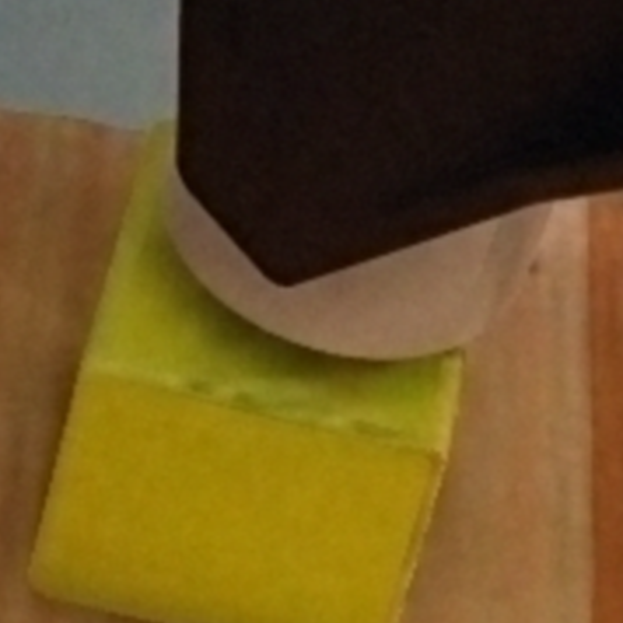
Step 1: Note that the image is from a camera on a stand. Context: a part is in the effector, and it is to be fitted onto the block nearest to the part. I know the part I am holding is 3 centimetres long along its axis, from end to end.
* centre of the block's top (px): [300, 276]
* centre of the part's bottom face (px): [345, 228]
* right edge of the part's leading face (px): [522, 283]
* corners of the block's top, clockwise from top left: [154, 109], [492, 195], [452, 450], [88, 364]
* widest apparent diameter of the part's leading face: 376 px
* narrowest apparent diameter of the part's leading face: 253 px
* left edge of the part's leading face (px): [163, 171]
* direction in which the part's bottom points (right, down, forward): [-0.37, 0.65, 0.66]
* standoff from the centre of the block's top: 5.8 mm
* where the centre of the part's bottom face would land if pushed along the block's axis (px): [330, 278]

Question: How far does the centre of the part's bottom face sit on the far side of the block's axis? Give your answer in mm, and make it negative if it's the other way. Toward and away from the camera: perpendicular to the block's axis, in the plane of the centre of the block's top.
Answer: +0.7

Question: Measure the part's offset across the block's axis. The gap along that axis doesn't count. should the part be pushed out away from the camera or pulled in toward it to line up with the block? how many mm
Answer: pulled in toward the camera, 0.7 mm
